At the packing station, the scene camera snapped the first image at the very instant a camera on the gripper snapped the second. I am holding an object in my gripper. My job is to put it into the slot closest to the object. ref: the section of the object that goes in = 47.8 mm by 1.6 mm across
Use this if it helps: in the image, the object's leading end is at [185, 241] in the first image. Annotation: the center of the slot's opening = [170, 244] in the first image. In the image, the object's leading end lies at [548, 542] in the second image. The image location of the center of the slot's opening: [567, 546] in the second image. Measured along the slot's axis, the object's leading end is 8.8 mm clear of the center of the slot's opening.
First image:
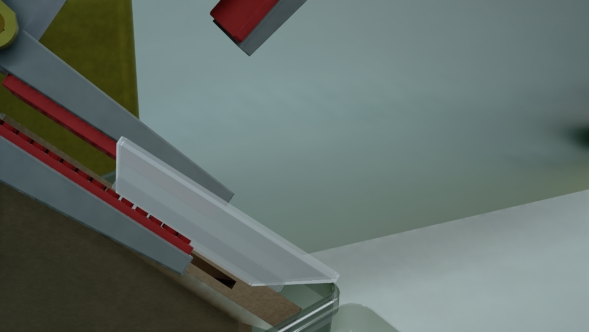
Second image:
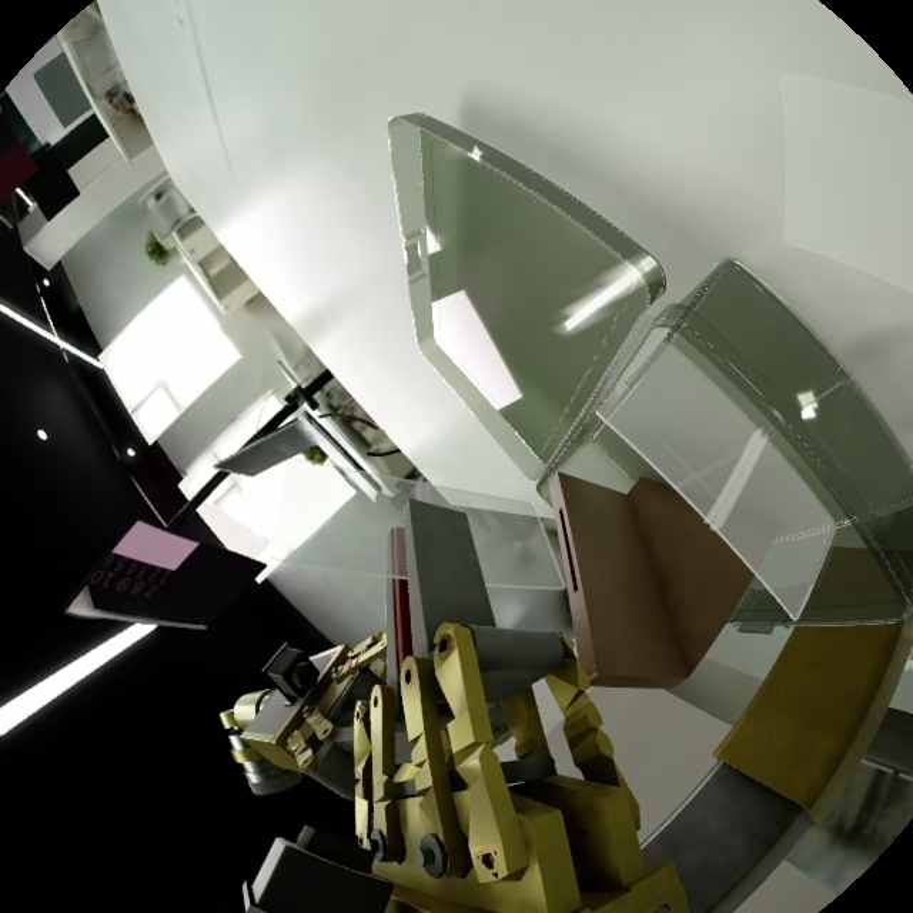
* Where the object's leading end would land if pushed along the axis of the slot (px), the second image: [565, 547]
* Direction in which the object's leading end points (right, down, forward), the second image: [0.91, 0.20, 0.36]
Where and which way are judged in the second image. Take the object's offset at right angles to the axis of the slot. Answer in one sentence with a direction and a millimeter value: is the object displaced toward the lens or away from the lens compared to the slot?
It is displaced 2.2 mm away from the lens.
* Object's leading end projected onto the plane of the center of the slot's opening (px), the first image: [176, 241]
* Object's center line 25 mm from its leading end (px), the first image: [192, 236]
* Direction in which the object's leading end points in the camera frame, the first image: [-0.19, 0.13, 0.97]
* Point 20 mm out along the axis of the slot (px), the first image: [189, 246]
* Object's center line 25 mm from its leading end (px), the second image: [498, 537]
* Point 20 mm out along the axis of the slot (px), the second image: [527, 536]
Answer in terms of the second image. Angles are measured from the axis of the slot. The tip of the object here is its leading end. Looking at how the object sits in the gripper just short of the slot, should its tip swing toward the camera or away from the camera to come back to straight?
Its tip should swing 11.5° toward the camera.
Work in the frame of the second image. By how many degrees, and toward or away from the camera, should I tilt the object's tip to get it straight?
11.5 degrees, toward the camera.
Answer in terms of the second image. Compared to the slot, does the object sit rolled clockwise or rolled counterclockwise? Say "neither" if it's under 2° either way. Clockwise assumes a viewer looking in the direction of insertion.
neither
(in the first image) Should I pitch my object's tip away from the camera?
No.
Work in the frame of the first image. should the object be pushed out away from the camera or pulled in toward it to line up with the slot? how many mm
pulled in toward the camera, 1.9 mm
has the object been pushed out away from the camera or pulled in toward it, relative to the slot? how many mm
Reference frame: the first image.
pushed out away from the camera, 1.9 mm
